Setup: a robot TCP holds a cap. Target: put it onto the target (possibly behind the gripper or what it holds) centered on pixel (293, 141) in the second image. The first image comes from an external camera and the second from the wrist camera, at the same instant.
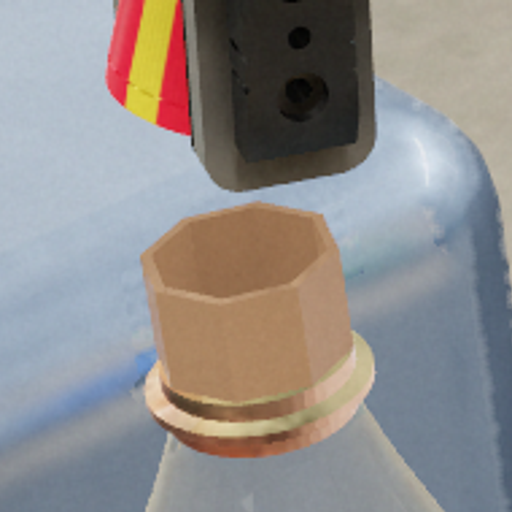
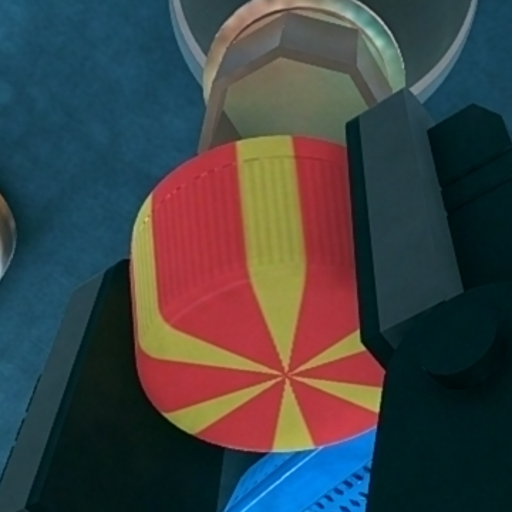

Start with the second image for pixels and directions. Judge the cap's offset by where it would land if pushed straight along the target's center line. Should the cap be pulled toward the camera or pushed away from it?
pulled

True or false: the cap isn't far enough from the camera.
False

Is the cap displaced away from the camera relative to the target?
Yes

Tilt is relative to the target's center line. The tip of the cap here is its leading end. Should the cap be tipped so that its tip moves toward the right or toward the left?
Its tip should move toward the right.

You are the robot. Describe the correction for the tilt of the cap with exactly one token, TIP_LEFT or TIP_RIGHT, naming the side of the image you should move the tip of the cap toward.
TIP_RIGHT

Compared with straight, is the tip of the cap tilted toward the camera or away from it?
The tip is tilted 11° toward the camera.
